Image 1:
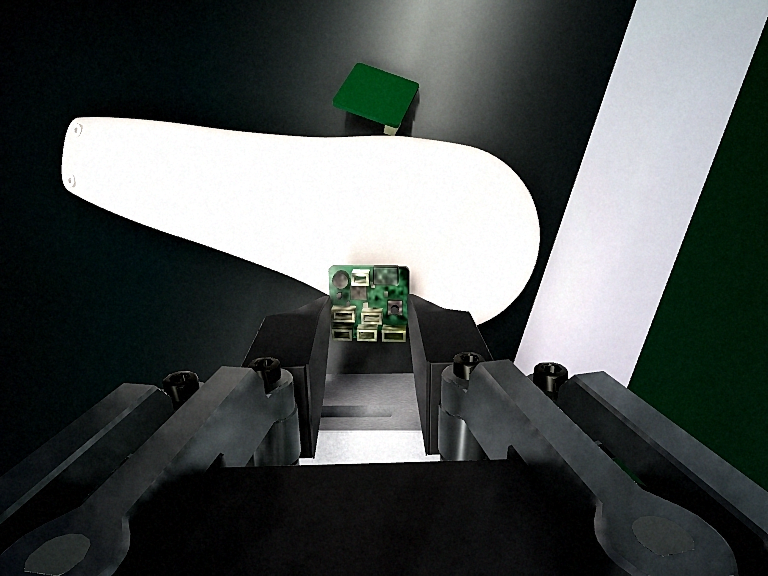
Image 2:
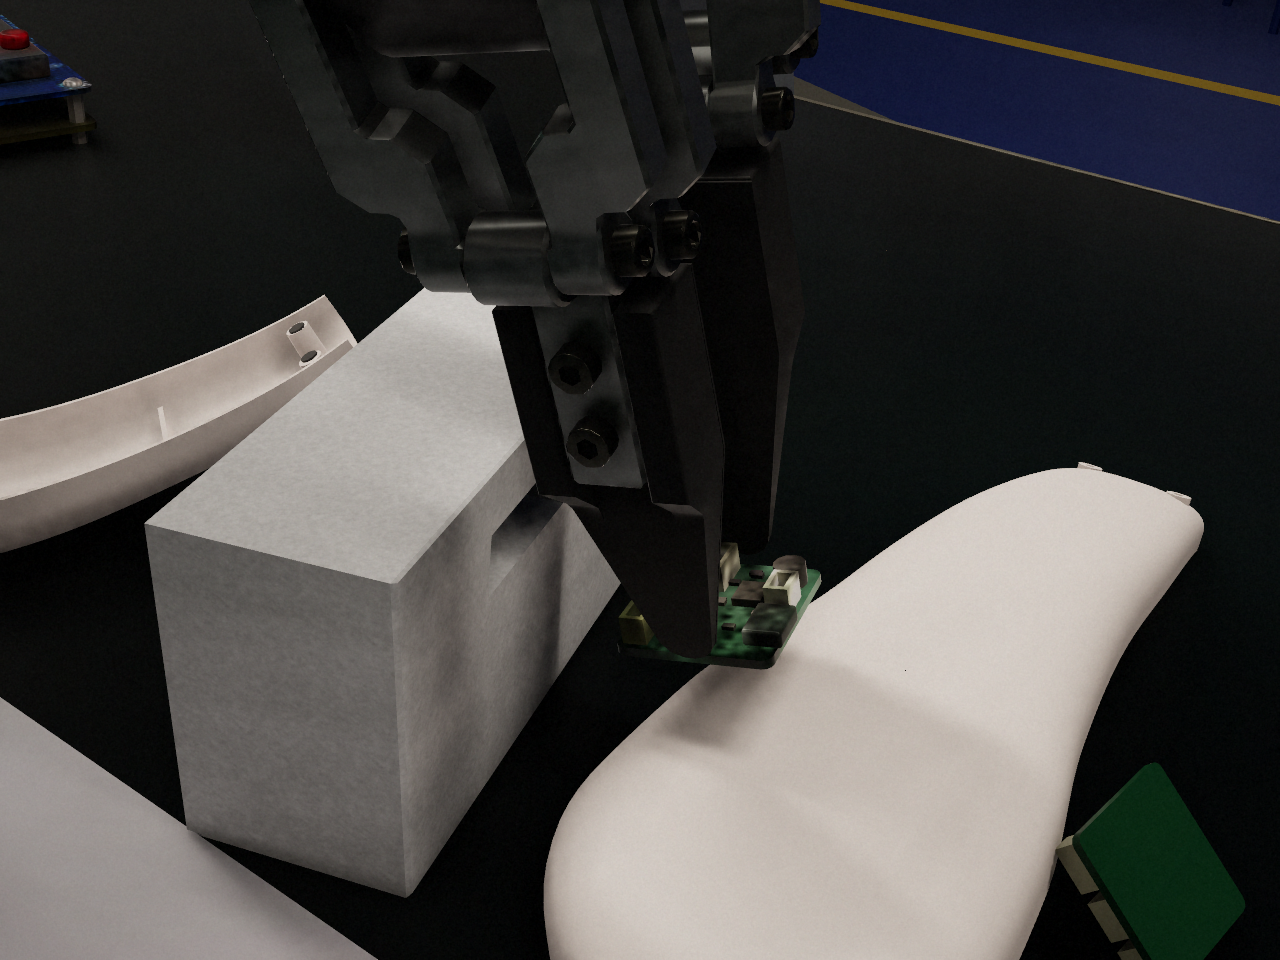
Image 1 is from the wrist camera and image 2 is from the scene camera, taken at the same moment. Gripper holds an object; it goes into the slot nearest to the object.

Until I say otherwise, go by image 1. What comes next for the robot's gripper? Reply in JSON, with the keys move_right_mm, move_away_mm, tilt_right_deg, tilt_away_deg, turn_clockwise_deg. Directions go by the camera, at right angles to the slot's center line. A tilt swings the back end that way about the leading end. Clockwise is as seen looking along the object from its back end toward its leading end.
{"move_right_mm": -7.3, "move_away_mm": -2.0, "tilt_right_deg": -1, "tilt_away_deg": 12, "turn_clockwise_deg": 0}

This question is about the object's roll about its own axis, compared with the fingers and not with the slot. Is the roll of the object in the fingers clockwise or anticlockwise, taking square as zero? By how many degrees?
clockwise, 7 deg

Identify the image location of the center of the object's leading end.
(369, 340)

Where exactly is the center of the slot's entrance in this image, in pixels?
(349, 411)

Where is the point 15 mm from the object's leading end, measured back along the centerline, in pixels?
(368, 293)

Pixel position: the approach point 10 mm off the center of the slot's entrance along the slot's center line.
(347, 379)

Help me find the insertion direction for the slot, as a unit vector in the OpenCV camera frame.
[0.04, 0.99, 0.13]

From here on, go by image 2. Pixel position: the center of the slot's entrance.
(527, 520)

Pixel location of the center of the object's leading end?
(645, 592)

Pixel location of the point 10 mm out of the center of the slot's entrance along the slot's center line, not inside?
(589, 534)

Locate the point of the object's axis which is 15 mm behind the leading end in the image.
(742, 601)

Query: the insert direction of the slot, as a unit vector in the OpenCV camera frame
[-0.94, -0.20, 0.28]

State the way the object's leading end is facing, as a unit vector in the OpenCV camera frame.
[-0.91, -0.05, 0.41]

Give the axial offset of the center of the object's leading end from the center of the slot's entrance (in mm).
21.4 mm

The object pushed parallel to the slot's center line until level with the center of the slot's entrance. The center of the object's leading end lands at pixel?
(509, 560)

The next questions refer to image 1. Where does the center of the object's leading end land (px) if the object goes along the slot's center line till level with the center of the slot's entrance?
(372, 407)
